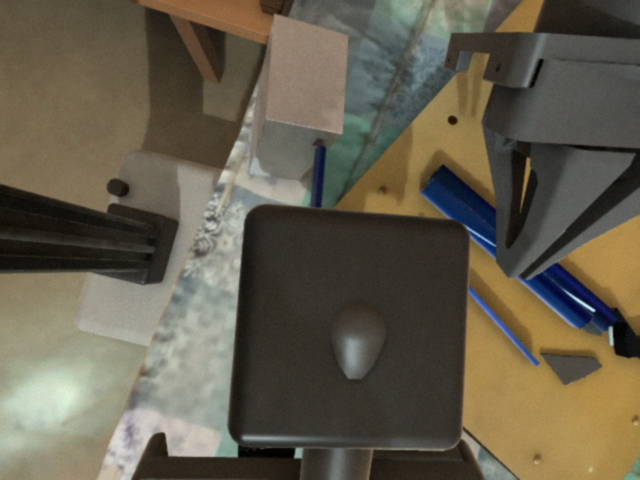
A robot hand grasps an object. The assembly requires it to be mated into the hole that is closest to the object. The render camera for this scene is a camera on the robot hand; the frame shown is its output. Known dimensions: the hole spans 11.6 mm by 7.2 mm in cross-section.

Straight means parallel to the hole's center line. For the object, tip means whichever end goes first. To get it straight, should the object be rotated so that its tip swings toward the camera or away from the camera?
Away from the camera
